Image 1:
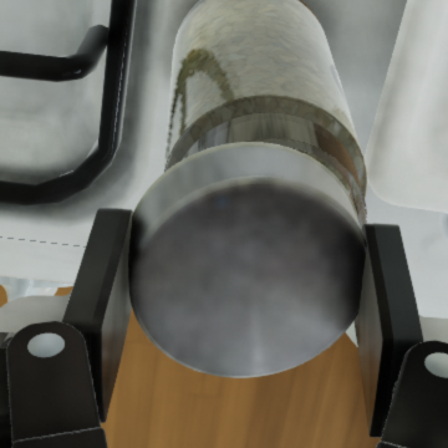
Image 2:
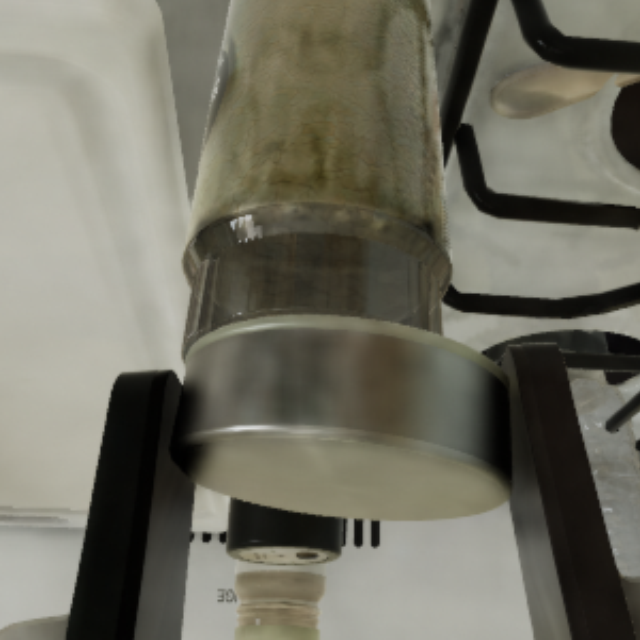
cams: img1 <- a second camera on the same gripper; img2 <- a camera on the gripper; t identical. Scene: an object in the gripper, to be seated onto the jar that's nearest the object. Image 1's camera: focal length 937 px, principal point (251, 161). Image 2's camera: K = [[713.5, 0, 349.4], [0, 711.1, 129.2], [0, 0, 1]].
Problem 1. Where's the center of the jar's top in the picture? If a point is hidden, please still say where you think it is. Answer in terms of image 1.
(269, 225)
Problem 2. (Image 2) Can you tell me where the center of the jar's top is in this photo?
(313, 367)
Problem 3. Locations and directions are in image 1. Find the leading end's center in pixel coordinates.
(243, 244)
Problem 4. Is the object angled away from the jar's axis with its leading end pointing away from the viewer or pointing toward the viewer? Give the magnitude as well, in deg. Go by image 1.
0°
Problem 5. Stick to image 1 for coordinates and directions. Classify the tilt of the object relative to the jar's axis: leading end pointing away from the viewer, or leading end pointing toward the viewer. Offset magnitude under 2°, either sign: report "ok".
ok
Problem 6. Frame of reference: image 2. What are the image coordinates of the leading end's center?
(347, 380)
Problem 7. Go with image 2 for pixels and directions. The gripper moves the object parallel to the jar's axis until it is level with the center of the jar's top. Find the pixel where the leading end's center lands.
(347, 360)
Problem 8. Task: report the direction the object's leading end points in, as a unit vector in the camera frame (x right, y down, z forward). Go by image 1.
[-0.12, -0.47, 0.88]
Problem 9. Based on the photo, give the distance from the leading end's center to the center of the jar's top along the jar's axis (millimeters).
2.9 mm
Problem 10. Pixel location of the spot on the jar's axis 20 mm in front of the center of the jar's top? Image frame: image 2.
(306, 518)
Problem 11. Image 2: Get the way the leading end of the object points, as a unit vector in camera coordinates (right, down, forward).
[0.09, -0.78, 0.62]
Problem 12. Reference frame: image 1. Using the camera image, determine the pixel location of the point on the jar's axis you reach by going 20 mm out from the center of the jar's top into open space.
(276, 286)
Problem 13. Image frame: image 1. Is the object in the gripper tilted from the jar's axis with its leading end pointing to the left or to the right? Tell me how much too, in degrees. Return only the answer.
Left, 4°
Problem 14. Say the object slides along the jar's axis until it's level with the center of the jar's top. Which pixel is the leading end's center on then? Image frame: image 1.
(242, 236)
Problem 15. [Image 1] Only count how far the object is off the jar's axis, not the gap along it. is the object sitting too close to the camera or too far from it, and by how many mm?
too far from the camera, 1.9 mm
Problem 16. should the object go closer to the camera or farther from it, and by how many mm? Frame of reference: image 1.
closer to the camera, 1.9 mm
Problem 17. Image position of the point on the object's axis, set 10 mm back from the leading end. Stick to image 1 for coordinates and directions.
(249, 273)
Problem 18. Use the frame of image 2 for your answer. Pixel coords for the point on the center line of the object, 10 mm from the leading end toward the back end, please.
(340, 455)
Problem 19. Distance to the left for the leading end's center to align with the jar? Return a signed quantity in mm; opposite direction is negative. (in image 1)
-5.5
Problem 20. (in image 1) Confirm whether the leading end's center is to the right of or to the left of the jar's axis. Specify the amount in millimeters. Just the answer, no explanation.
Left, 5.5 mm
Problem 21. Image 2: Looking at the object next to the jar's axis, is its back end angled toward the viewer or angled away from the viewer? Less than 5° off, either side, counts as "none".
none
